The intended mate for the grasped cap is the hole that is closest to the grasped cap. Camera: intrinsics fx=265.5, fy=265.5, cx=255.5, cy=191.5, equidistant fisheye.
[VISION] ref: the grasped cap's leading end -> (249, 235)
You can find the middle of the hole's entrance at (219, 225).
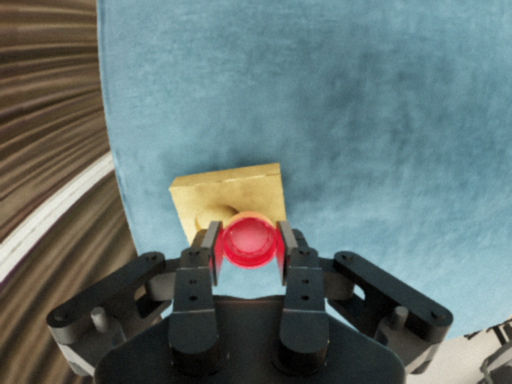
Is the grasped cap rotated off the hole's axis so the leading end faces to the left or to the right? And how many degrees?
2° left
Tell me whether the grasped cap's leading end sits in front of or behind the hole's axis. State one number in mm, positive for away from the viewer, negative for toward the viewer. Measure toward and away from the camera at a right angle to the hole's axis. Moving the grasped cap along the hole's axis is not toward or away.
-11.3
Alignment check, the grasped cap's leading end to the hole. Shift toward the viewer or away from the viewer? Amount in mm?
11.3 mm away
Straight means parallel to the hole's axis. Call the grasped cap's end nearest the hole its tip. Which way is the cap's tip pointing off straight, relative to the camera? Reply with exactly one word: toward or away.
away
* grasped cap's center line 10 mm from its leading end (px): (249, 242)
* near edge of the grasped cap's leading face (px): (254, 210)
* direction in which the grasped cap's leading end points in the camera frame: [-0.04, -0.27, 0.96]
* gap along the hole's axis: 19.1 mm
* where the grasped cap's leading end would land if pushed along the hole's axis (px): (251, 217)
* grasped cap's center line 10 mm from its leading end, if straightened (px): (248, 246)
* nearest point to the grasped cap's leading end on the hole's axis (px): (215, 243)
